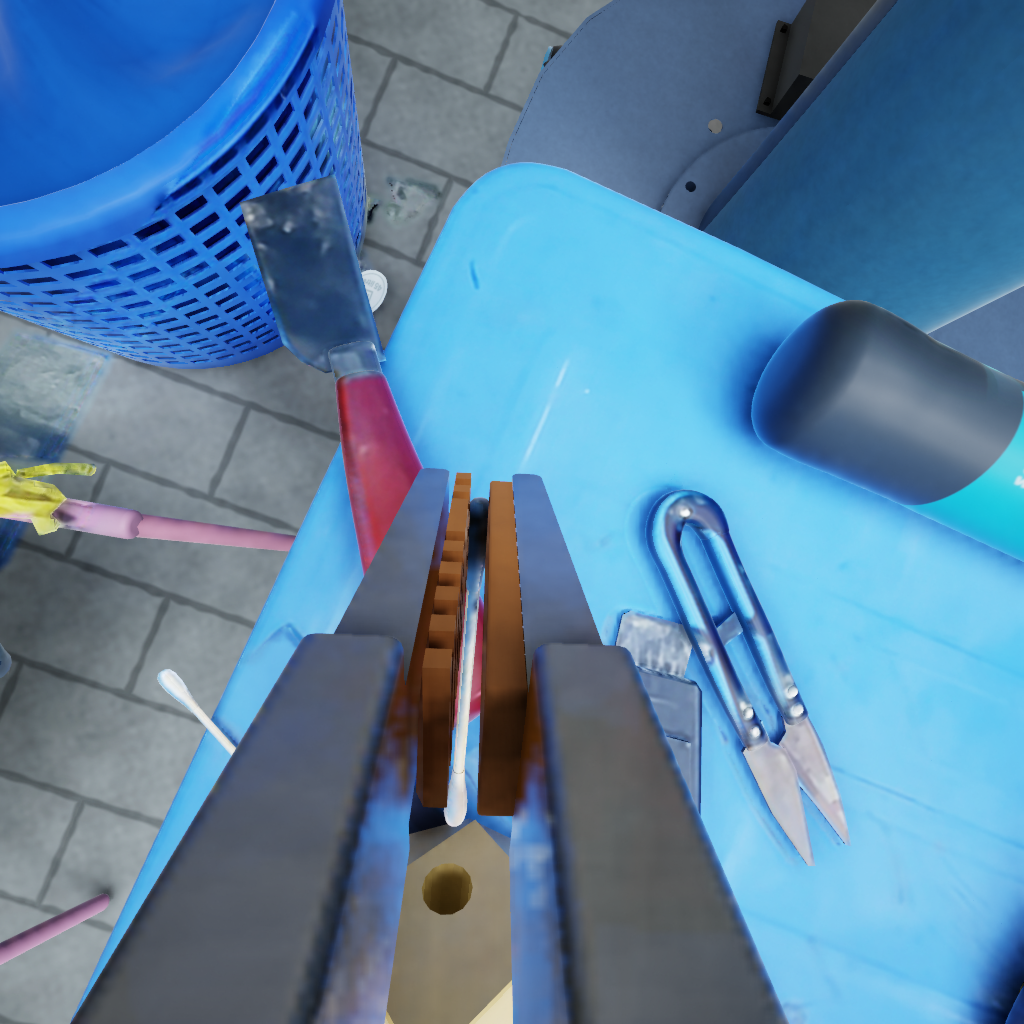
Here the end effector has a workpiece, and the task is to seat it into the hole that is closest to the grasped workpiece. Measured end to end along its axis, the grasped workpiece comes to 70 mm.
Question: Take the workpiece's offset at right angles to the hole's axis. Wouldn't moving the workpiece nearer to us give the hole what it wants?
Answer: Yes
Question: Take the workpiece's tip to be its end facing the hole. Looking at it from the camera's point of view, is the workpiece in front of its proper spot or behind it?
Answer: behind
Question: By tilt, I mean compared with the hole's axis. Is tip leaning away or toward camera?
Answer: away
